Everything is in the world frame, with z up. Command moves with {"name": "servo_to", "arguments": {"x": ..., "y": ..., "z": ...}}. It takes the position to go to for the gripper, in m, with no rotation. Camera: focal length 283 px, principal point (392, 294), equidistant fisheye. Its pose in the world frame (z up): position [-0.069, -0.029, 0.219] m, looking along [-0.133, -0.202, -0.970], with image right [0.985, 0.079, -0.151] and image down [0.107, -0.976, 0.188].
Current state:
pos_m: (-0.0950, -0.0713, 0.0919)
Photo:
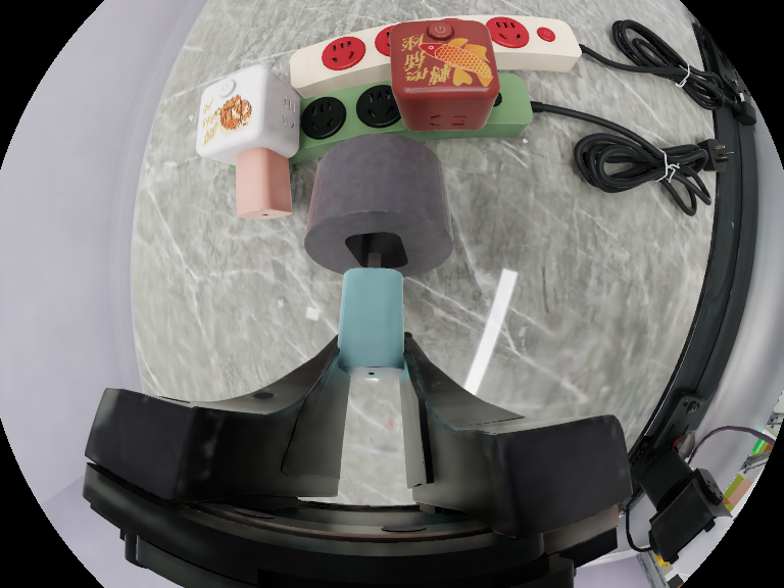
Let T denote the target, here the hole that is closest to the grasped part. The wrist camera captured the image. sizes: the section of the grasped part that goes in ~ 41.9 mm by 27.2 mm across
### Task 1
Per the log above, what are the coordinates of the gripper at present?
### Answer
(-0.0950, -0.0713, 0.0919)
